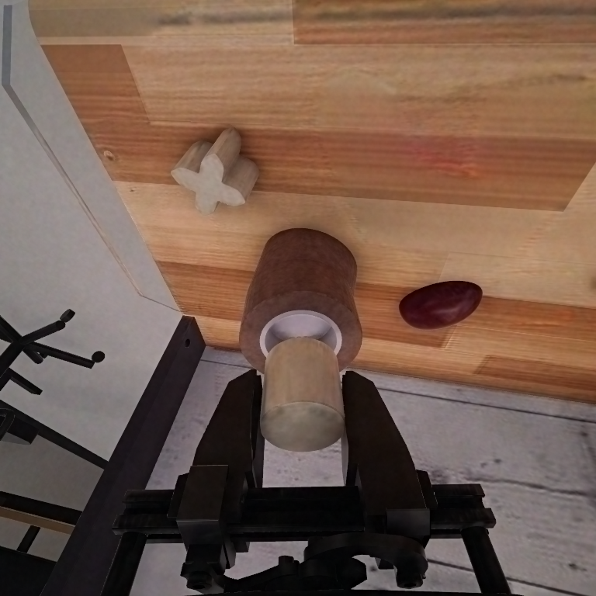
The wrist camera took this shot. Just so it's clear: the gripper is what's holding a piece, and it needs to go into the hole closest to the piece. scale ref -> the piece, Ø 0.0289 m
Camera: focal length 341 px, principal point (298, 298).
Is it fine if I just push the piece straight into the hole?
No. Shift the piece 10.9 mm away from the viewer. Then guide it straight in.
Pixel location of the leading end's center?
(301, 363)
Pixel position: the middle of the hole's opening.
(300, 342)
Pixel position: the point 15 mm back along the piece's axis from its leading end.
(302, 393)
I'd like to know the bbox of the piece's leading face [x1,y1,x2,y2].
[265, 336, 337, 387]
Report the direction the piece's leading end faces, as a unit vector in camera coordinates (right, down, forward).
[-0.01, -0.58, 0.82]
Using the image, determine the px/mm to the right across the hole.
2.1
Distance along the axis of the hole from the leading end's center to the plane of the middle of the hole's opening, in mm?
23.9 mm
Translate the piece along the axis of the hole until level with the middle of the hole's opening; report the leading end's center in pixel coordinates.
(300, 325)
